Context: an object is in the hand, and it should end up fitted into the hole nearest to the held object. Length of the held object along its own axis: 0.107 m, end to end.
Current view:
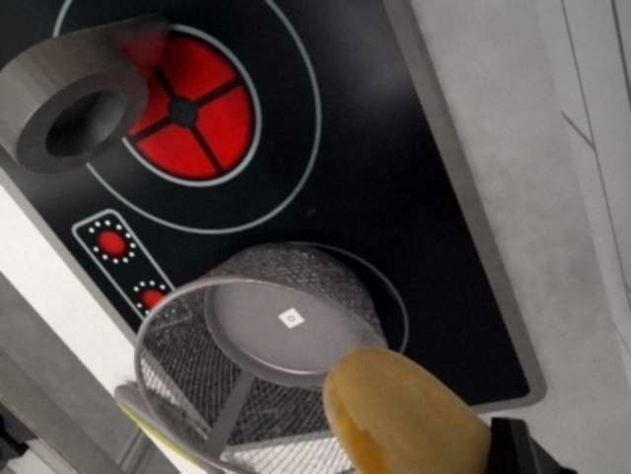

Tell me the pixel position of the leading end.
(337, 363)
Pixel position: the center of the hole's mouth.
(88, 124)
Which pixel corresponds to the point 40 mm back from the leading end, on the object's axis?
(438, 459)
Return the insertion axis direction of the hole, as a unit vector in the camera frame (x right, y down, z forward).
[-0.67, -0.74, 0.04]
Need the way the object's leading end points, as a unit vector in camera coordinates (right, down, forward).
[-0.72, -0.69, 0.00]
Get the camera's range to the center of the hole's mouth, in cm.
16.9 cm
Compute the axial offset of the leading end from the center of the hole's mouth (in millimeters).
105.7 mm
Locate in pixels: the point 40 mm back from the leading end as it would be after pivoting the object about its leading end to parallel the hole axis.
(431, 470)
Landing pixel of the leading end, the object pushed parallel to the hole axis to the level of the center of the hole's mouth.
(97, 91)
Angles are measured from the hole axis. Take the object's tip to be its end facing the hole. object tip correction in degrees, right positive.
4.9
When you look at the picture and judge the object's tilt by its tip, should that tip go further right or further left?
The tip should go further right.
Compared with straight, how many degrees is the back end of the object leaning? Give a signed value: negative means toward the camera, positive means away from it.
+1.8°
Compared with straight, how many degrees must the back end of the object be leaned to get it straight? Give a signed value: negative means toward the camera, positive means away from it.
-1.8°
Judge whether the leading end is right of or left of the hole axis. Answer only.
right
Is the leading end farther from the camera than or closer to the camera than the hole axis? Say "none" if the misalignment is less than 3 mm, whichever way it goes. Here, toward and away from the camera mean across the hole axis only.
closer
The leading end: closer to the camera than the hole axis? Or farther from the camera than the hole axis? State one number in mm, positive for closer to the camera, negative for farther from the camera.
11.6
